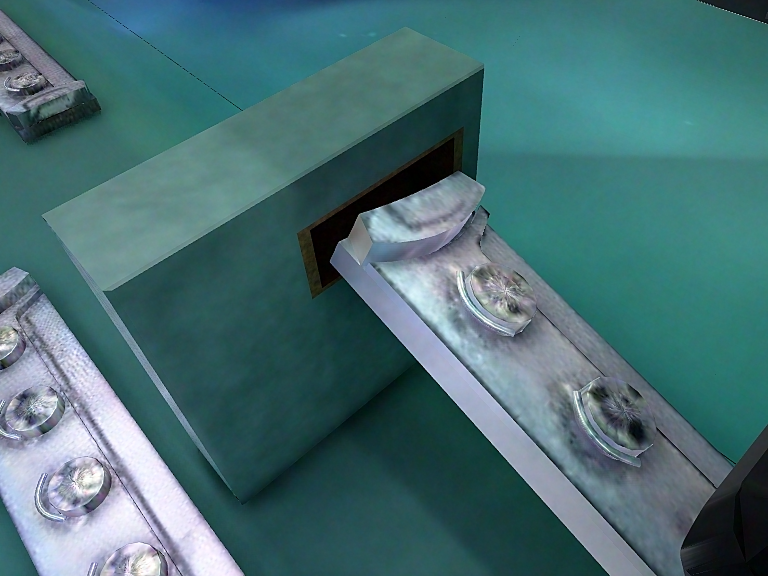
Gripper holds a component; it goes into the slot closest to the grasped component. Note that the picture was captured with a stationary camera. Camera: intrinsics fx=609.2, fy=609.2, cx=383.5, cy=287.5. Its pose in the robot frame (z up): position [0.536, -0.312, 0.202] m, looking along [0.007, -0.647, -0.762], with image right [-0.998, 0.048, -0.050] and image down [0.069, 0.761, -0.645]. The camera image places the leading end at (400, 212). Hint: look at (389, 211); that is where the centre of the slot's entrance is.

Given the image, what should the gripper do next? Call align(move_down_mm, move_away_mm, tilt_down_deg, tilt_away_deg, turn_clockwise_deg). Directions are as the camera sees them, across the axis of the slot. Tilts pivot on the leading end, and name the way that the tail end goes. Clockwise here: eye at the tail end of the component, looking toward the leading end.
align(1.5, 3.5, -10, -14, -17)

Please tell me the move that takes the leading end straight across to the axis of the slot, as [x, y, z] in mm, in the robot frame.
[-0.6, -0.5, -3.7]

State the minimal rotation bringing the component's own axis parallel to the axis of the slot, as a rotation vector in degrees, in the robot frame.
[13, 11, 0]

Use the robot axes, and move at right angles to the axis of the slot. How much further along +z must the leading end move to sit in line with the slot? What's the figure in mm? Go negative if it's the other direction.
-3.7

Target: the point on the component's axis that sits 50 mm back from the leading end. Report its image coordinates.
(564, 380)

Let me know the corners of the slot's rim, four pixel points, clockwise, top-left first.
(309, 230), (454, 136), (452, 196), (322, 288)

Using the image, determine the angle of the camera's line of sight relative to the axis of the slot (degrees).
56 degrees

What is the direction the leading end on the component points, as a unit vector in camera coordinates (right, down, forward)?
[-0.65, -0.71, 0.26]

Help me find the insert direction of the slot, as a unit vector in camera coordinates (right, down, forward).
[-0.67, -0.54, 0.50]

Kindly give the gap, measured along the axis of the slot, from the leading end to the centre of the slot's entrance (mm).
5.0 mm

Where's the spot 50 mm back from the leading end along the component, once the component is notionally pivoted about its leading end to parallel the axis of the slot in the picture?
(589, 344)

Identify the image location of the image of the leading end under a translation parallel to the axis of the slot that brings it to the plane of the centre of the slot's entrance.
(385, 201)

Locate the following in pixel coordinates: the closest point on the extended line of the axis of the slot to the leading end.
(403, 222)
